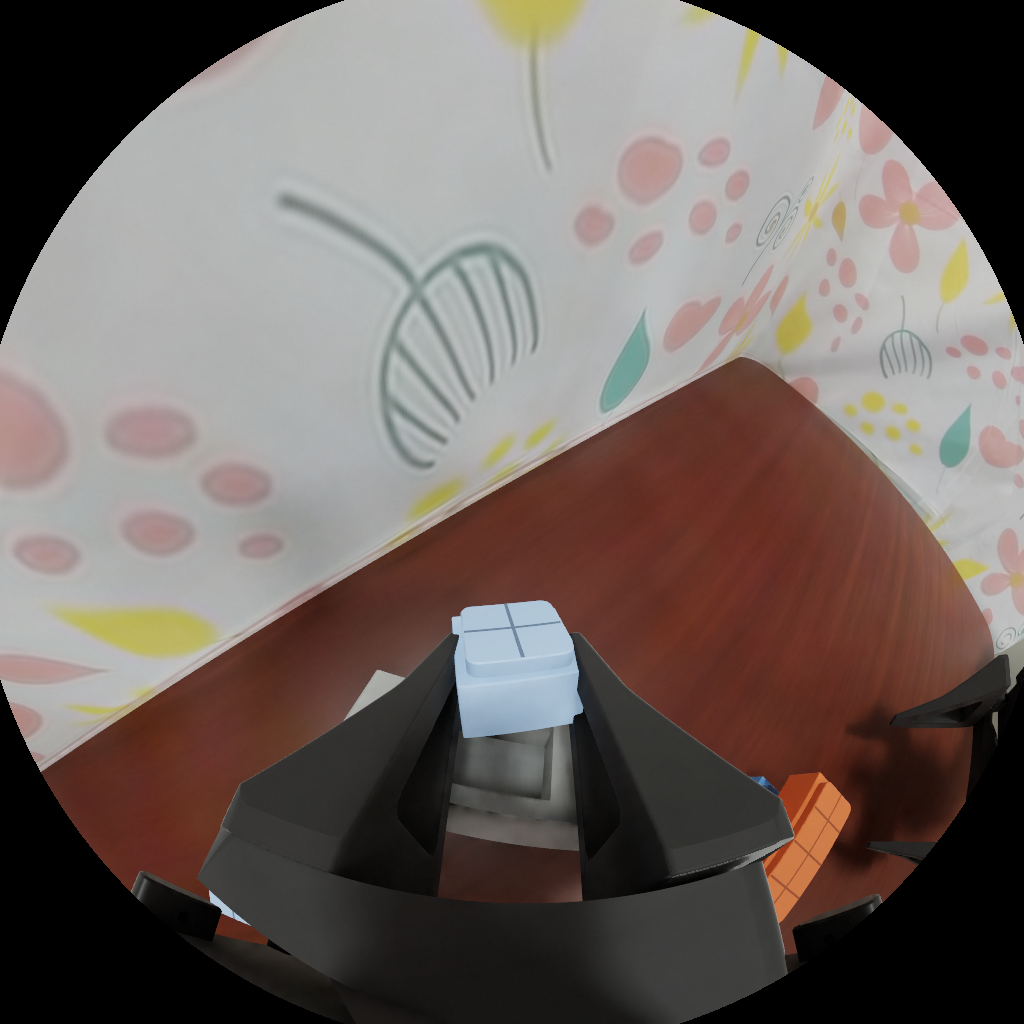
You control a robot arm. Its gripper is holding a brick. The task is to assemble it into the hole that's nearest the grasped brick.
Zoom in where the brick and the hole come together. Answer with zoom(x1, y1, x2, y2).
zoom(340, 520, 640, 820)
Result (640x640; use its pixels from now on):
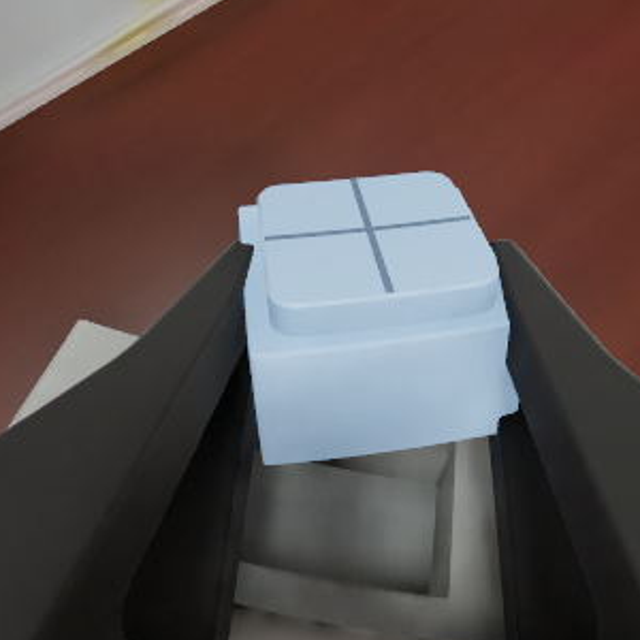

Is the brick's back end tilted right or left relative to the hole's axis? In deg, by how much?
Left, 9.7 degrees

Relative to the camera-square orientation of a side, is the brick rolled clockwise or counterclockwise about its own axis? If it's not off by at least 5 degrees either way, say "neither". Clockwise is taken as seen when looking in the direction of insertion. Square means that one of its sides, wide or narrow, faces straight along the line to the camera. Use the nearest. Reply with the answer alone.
Counterclockwise

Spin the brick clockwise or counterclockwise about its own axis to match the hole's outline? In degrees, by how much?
Clockwise, 16.6 degrees

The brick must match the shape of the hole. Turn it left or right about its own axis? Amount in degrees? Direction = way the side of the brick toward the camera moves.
Left, 16.6 degrees

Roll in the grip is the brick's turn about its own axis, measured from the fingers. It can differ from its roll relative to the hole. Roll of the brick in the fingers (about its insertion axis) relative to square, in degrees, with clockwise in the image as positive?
-11.8°

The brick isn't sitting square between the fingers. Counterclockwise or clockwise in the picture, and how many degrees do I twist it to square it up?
Clockwise, 11.8°

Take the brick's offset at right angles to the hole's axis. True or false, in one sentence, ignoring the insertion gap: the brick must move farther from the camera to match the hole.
False, it must not move farther from the camera.
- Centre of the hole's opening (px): (344, 492)
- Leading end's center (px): (369, 368)
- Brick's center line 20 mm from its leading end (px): (369, 255)
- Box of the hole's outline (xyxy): [207, 396, 456, 598]
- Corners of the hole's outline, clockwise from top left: (259, 396), (456, 434), (448, 598), (207, 553)
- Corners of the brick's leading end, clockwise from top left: (248, 309), (451, 287), (515, 430), (263, 466)
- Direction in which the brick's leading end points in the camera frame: [0.01, 0.96, 0.28]
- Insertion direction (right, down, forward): [-0.16, 0.95, 0.28]
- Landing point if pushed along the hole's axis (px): (347, 458)
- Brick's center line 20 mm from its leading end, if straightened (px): (396, 257)
